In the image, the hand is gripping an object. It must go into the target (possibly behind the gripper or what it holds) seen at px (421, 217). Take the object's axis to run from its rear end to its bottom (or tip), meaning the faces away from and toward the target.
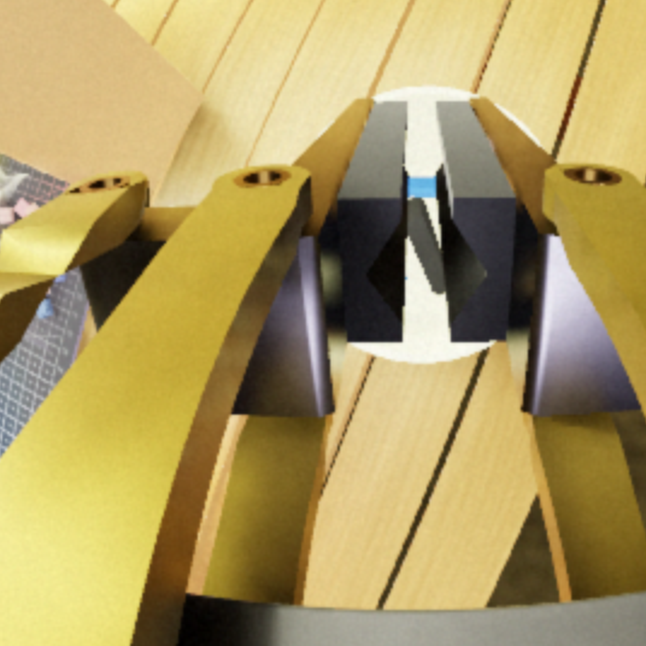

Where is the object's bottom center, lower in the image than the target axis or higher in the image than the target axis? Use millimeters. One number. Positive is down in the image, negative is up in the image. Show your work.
Bottom at [422, 189], target at [421, 217]
Gap along the axis ≈ 55.8 mm
Pushed straight in, it lands at [438, 233]
Its miss has a component of 16.1 px down in the image
Scale that way ≈ 2.95 px/mm
Offset = 16.1 / 2.95 = 5.5 mm
Answer: +5.5
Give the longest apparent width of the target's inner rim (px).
265 px
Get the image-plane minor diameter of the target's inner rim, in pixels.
256 px
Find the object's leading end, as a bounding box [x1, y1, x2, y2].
[404, 181, 439, 197]
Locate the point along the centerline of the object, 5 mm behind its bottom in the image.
[422, 183]
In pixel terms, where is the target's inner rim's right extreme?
[556, 214]
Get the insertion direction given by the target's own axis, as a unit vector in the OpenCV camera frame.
[0.10, 0.17, 0.98]
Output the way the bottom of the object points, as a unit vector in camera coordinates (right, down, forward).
[0.01, 0.18, 0.98]
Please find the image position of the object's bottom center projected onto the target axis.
[399, 168]
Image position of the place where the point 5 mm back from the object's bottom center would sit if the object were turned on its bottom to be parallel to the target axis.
[419, 183]
